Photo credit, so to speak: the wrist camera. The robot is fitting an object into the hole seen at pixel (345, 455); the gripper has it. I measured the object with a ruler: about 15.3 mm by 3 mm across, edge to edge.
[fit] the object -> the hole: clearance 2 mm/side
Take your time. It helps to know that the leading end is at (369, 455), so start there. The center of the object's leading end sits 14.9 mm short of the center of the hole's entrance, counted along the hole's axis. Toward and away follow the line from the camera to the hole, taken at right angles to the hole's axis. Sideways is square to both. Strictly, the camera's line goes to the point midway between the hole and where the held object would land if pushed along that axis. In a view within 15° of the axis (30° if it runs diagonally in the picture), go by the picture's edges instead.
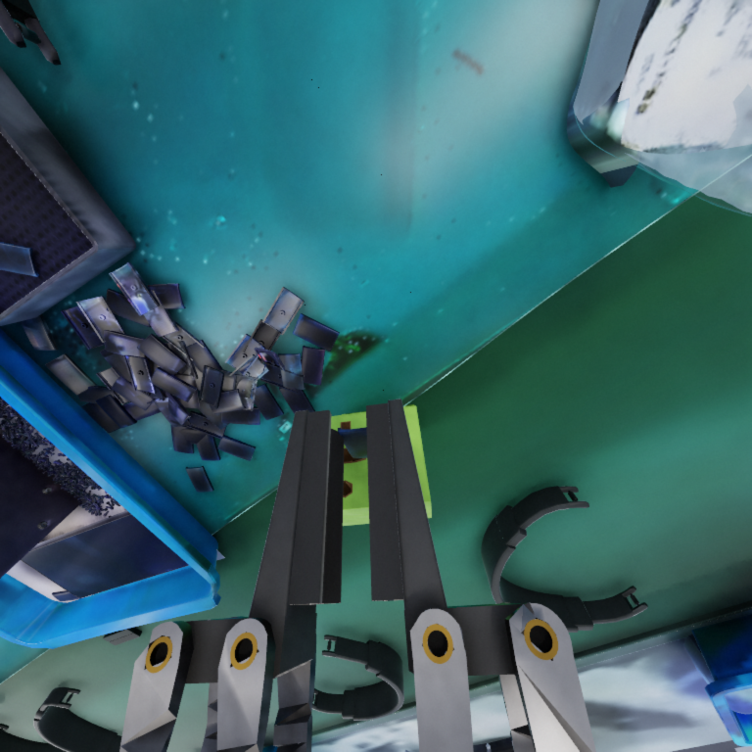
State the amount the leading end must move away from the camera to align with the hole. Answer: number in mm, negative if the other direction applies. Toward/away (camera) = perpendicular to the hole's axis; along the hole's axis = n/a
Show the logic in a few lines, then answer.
Leading end at (369, 455), hole at (345, 455)
Gap along the axis ≈ 14.9 mm
Pushed straight in, it lands at (374, 466)
Its miss has a component of 24.6 px nearer to the camera
Scale that way ≈ 1.85 px/mm
Offset = 24.6 / 1.85 = 13.3 mm
Answer: 13.3
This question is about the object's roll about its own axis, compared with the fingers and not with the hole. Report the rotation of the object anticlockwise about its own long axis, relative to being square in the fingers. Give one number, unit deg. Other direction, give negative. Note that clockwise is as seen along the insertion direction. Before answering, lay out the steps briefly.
Across its leading end, its midline runs from (352, 457) to (385, 453)
Square in the fingers, that would run from (352, 457) to (385, 453)
So it's rolled about 0°
Answer: 0
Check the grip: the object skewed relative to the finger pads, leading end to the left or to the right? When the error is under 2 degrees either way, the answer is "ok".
ok
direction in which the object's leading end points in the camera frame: [0.15, 0.58, 0.80]
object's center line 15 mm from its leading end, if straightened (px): (362, 442)
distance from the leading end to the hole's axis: 16.5 mm
